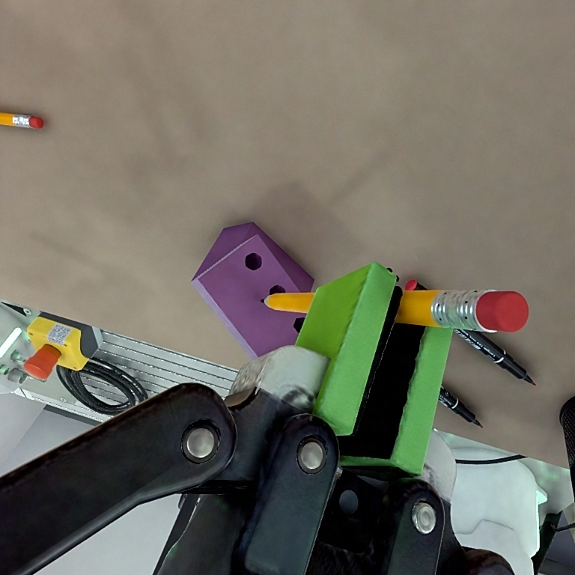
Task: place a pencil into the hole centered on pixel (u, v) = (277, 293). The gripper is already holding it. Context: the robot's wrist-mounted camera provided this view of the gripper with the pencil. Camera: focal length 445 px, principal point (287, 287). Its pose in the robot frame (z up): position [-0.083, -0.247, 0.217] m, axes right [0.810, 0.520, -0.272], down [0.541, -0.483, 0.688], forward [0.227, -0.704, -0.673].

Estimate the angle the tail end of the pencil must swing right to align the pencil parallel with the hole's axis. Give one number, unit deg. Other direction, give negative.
-1
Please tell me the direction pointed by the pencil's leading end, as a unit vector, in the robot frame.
[-0.02, -0.84, -0.55]
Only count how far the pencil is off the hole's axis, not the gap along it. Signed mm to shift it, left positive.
-8.4 mm
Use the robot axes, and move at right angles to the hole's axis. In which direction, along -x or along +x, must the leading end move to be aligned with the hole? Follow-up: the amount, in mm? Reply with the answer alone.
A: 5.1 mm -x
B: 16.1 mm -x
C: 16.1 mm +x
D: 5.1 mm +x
D
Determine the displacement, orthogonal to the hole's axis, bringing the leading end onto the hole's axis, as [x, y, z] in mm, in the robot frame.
[5.1, 4.2, -6.3]
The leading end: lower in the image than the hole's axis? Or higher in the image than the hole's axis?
Lower
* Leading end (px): (261, 300)
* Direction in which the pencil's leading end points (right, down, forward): [-0.30, 0.02, 0.95]
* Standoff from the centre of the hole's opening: 0.1 mm
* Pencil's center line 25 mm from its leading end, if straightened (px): (274, 301)
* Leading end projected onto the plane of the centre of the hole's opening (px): (261, 300)
